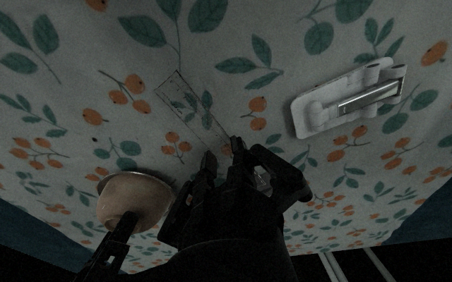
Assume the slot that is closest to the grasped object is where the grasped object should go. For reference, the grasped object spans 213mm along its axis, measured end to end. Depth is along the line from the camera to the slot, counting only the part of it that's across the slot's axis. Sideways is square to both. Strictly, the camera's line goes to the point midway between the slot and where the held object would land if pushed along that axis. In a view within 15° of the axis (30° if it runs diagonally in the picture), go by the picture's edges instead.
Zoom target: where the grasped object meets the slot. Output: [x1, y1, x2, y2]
[200, 110, 300, 210]
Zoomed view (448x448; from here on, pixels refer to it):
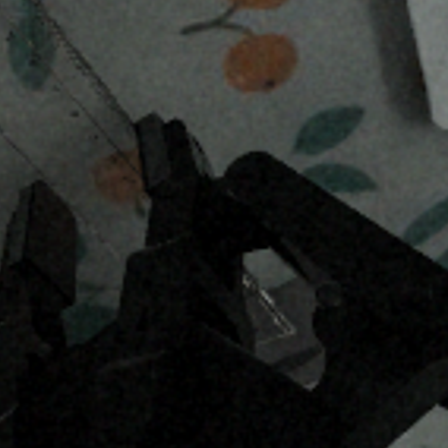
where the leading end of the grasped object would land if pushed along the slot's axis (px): x=255, y=348
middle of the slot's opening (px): x=273, y=370
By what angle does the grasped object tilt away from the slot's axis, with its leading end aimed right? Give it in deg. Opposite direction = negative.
+1
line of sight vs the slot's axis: 38°
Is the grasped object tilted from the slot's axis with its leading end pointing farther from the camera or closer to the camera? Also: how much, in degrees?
farther, 1°
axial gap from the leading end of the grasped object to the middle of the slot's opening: 1 mm
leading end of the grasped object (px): x=253, y=346
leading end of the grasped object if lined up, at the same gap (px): x=272, y=368
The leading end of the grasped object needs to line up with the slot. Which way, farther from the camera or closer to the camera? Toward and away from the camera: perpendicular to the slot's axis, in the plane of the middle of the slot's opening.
closer
